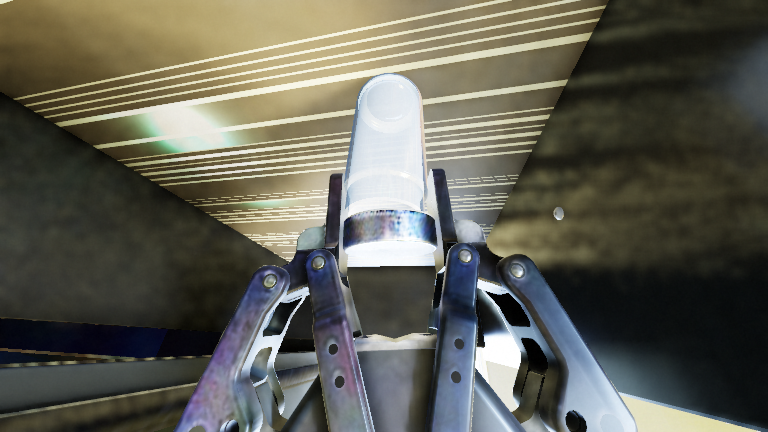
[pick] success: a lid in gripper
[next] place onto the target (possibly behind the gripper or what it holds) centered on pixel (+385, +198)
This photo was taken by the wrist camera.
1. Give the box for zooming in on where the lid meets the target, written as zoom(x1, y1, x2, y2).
zoom(280, 130, 460, 310)
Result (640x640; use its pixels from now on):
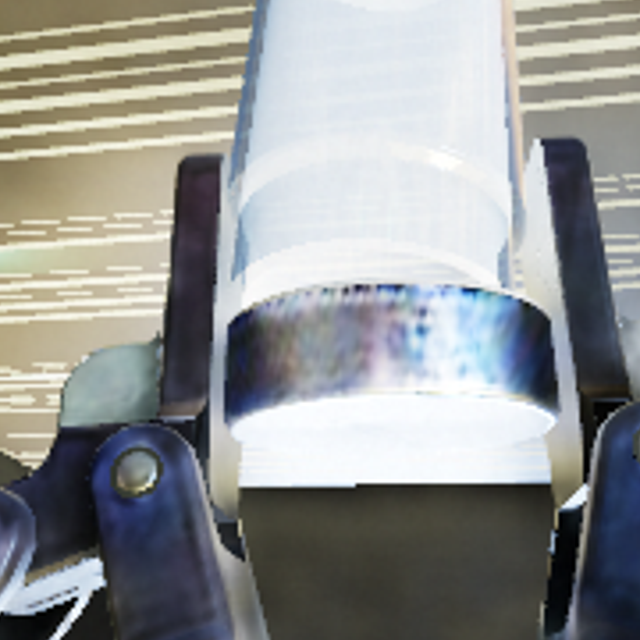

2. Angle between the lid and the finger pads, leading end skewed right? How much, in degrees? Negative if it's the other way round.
+1

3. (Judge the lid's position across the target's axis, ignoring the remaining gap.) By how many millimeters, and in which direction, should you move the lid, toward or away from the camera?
2.7 mm toward the camera

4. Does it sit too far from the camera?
Yes.

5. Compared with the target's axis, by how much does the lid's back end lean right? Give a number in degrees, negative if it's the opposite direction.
+4

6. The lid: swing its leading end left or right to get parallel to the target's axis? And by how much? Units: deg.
Right, 4°

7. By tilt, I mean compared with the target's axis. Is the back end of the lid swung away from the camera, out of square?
Yes

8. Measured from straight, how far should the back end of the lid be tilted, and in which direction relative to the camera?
10°, toward the camera
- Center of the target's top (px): (373, 245)
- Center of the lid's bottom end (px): (387, 334)
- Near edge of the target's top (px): (376, 148)
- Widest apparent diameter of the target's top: 296 px
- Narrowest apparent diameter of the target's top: 163 px
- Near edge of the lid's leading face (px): (394, 275)
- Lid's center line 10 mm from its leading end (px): (390, 405)
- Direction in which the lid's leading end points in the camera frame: [-0.03, -0.94, 0.33]
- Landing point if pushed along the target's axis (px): (390, 256)
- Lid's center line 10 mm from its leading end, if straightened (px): (385, 401)
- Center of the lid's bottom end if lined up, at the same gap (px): (370, 324)
